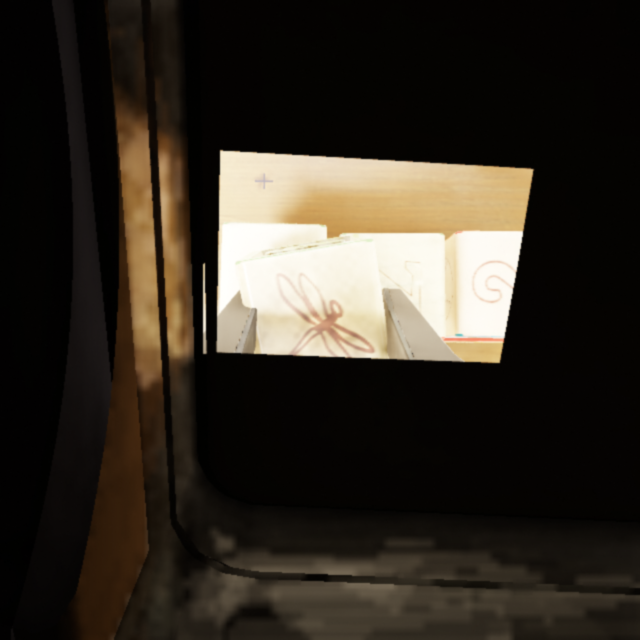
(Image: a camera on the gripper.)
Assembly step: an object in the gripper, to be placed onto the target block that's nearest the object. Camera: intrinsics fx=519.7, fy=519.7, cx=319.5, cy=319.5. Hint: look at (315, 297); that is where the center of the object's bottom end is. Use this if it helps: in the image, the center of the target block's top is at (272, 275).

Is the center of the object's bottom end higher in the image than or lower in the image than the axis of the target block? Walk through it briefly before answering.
Bottom at (315, 297), target block at (272, 275)
Gap along the axis ≈ 5.5 mm
Pushed straight on, it lands at (315, 299)
Its miss has a component of 23.7 px down in the image
Scale that way ≈ 3.56 px/mm
Offset = 23.7 / 3.56 = 6.7 mm
Final answer: lower
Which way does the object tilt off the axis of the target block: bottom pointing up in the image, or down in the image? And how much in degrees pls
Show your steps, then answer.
Bottom at (315, 297)
20 mm back along its center line: (315, 311)
If it were straight, that would be at (315, 290)
The difference has a component of 21.1 px down in the image
At about 4.31 px/mm, that's 21.1 / 4.31 = 4.9 mm
Its upper end leans asin(4.9 / 20) = 14° that way, so its bottom points up in the image
Final answer: up, 14 degrees
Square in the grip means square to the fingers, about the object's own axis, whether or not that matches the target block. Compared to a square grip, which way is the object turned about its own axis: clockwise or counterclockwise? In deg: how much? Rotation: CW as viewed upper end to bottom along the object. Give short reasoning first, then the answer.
Across its bottom, its midline runs from (262, 306) to (369, 288)
Square in the fingers, that would run from (261, 295) to (370, 299)
So it's rolled about 12° counterclockwise
Final answer: counterclockwise, 12 degrees
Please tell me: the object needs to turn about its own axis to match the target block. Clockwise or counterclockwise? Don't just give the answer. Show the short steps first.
Across its bottom, its midline runs from (262, 306) to (369, 288)
Matched to the target block, that would run from (261, 296) to (370, 299)
So it's rolled about 11° counterclockwise
Final answer: clockwise
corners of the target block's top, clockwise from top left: (222, 220), (325, 223), (322, 331), (218, 328)
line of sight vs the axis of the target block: 9 degrees
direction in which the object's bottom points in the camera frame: [-0.01, -0.20, 0.98]
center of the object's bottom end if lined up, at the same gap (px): (270, 273)
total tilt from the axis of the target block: 14 degrees
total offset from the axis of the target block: 13.8 mm
